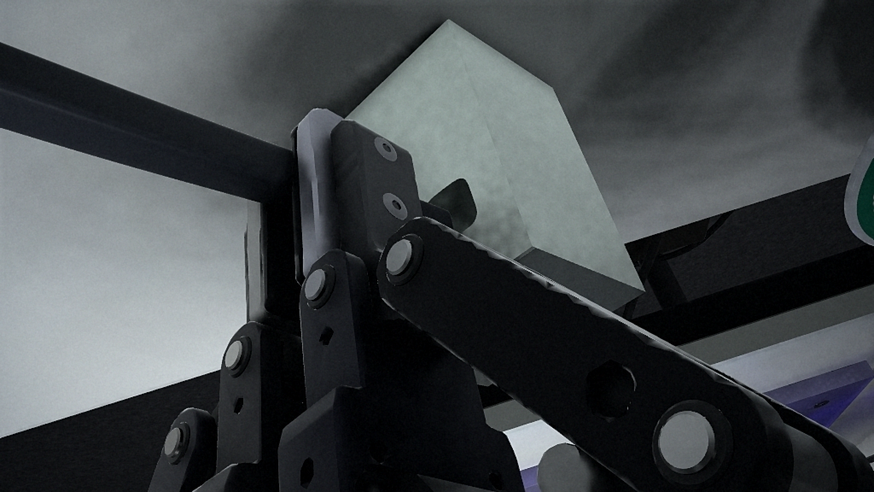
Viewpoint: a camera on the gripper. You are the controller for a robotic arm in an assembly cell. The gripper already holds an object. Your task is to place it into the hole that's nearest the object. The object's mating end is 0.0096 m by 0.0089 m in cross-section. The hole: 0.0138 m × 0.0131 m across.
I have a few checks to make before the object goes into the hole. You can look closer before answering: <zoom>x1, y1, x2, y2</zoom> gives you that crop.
<zoom>360, 120, 580, 340</zoom>
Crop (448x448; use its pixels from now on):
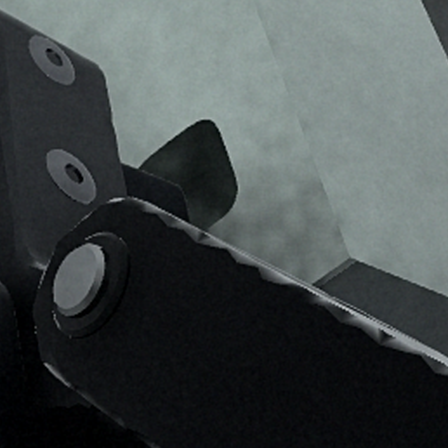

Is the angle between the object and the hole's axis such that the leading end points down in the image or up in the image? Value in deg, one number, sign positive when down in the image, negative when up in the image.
-1

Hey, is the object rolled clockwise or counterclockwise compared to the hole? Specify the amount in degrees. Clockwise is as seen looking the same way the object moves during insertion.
clockwise, 10°

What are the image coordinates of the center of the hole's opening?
(183, 187)

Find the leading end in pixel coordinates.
(162, 229)

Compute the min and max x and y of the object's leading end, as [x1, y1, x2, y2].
[128, 178, 198, 280]

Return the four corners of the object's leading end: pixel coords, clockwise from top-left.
(128, 211), (187, 178), (198, 249), (138, 280)

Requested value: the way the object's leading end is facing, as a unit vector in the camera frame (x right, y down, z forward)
[0.69, 0.21, 0.69]

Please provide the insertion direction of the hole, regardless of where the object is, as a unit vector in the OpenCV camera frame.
[0.68, 0.24, 0.69]

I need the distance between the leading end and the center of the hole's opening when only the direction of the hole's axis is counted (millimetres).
1 mm

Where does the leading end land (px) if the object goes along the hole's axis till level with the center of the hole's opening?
(170, 232)

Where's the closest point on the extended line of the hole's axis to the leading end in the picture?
(175, 184)
